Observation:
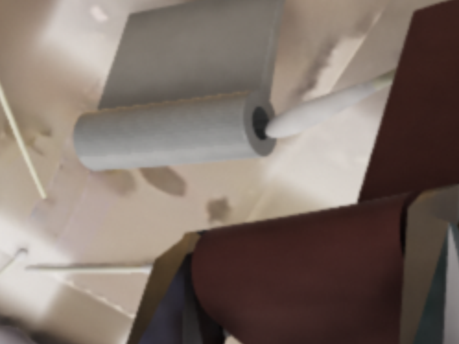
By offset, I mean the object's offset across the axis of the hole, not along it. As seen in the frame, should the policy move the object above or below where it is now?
Above

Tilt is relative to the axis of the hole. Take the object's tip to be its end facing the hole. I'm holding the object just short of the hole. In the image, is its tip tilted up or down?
Down

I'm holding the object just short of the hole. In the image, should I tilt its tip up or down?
Up

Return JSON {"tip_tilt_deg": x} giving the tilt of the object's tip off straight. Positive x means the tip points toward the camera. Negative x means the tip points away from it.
{"tip_tilt_deg": 7.3}

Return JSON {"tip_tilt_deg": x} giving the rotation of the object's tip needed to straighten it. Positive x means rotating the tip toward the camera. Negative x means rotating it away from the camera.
{"tip_tilt_deg": -7.3}

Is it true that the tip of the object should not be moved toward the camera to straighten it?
Yes
